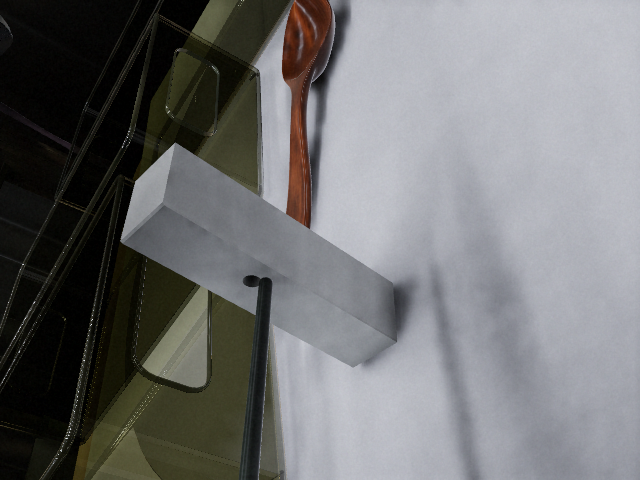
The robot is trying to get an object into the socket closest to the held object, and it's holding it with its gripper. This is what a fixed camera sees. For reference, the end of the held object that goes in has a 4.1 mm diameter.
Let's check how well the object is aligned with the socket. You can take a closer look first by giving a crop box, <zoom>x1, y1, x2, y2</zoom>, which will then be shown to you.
<zoom>210, 230, 330, 350</zoom>
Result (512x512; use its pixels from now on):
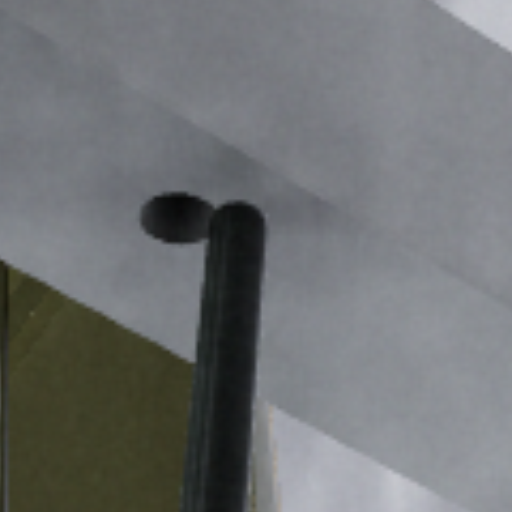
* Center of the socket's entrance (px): [179, 219]
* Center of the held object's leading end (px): [239, 212]
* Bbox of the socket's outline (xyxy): [138, 192, 219, 244]
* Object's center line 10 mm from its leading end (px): [229, 332]
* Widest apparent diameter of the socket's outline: 81 px
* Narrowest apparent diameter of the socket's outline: 52 px
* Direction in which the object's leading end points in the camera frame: [0.02, -0.73, 0.68]
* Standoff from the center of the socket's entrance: 1.5 mm
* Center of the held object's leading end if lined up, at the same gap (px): [177, 235]
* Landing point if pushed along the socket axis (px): [241, 195]
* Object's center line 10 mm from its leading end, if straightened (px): [232, 332]

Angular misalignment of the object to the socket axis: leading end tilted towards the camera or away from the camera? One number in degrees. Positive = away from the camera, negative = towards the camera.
0

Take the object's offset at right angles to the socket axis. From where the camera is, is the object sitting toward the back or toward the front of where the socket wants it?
front

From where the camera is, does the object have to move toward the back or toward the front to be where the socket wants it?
back

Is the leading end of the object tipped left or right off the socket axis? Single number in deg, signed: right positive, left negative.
1
